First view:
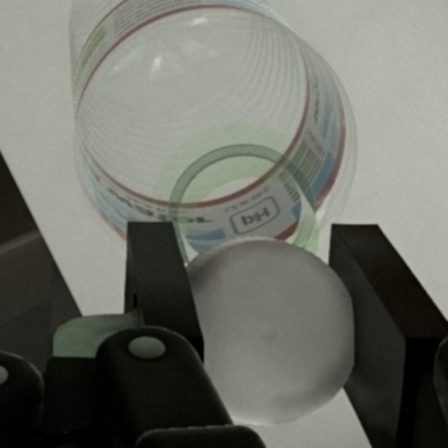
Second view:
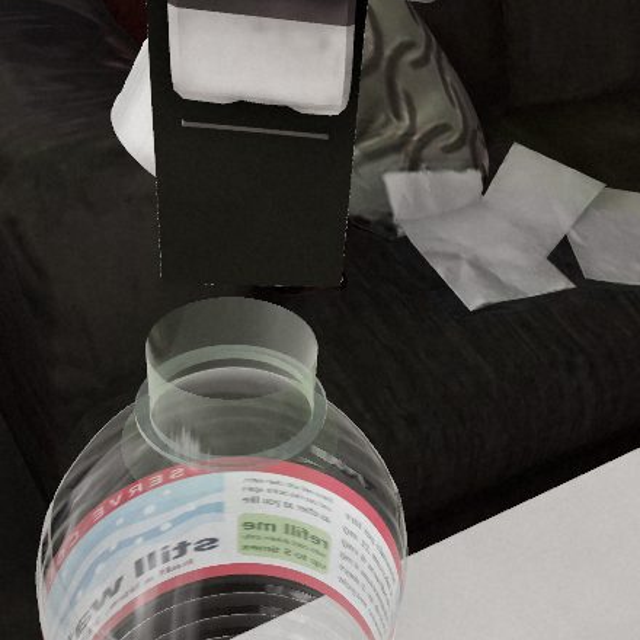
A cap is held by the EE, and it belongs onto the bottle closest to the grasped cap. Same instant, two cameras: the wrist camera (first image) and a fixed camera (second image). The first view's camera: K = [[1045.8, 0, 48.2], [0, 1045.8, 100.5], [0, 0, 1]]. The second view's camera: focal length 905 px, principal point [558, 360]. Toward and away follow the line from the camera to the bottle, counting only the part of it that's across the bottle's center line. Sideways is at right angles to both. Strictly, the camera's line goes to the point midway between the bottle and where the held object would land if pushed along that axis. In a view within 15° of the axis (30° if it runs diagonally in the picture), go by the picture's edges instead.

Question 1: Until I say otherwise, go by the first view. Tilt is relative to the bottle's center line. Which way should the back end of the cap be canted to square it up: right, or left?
It should be canted left.

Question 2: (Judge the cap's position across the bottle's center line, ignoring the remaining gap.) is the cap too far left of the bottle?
yes

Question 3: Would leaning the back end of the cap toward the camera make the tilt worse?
Yes
